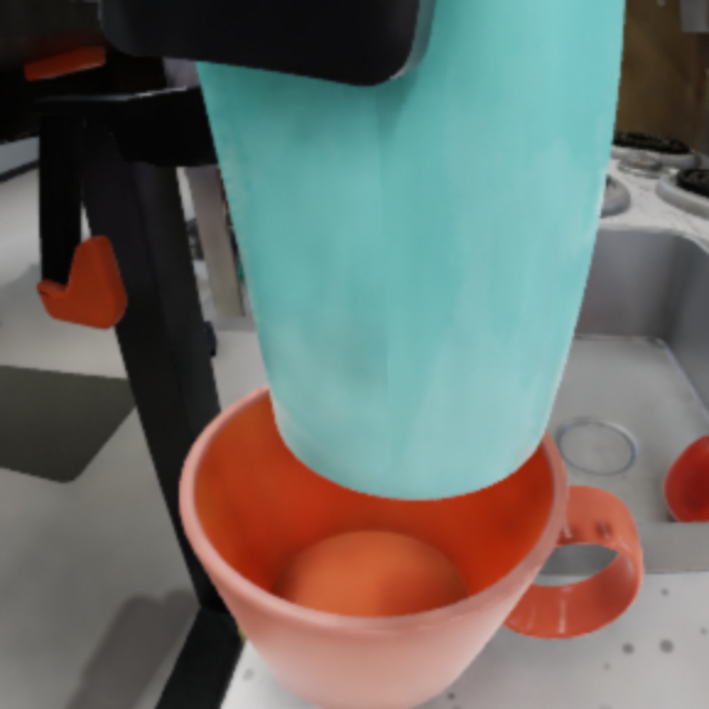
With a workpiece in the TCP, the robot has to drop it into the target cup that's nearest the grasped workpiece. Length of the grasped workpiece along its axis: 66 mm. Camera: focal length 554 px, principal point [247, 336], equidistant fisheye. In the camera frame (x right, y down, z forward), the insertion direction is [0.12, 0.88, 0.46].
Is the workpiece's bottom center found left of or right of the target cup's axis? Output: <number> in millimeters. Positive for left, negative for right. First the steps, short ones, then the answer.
Bottom at [411, 407], target cup at [374, 461]
Gap along the axis ≈ 10.2 mm
Pushed straight in, it lands at [407, 464]
Its miss has a component of 33.4 px right
Scale that way ≈ 6.73 px/mm
Offset = 33.4 / 6.73 = 5.0 mm
Final answer: -5.0

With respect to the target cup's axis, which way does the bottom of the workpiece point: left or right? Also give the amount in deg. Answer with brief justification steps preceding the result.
Bottom at [411, 407]
30 mm back along its center line: [413, 187]
If it were straight, that would be at [413, 187]
The difference has a component of 0.6 px right
At about 8.78 px/mm, that's 0.6 / 8.78 = 0.1 mm
Its rear end leans asin(0.1 / 30) = 0° that way
Final answer: 0°
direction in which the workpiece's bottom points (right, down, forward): [0.12, 0.88, 0.46]
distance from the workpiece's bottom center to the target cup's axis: 5.0 mm
